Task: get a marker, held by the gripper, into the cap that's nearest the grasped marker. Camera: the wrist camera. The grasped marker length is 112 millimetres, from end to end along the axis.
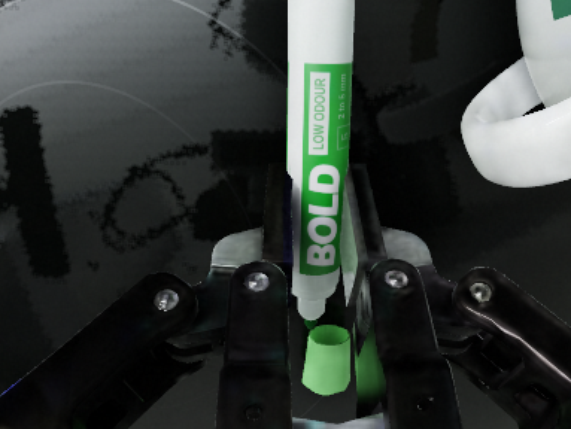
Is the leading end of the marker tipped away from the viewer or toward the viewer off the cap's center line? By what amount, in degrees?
away, 10°

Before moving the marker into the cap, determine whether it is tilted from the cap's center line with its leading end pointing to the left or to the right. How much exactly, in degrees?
left, 1°

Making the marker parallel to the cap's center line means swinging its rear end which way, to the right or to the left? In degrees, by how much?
left, 1°

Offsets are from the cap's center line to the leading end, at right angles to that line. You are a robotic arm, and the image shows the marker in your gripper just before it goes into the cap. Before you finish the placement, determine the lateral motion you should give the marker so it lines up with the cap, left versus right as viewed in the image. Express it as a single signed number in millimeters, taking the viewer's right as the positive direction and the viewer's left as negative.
+7.0 mm

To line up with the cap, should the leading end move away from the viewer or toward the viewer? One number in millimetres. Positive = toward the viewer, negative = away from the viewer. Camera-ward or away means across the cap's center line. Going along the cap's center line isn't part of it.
-4.2
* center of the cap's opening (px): x=329, y=334
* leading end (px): x=310, y=328
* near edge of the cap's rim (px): x=329, y=344
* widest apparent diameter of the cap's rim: 37 px
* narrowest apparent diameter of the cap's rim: 19 px
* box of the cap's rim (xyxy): [310, 325, 348, 344]
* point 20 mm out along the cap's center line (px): x=332, y=289
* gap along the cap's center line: 5.5 mm
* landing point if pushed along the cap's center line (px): x=309, y=340
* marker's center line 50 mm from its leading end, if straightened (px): x=314, y=196
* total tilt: 10°
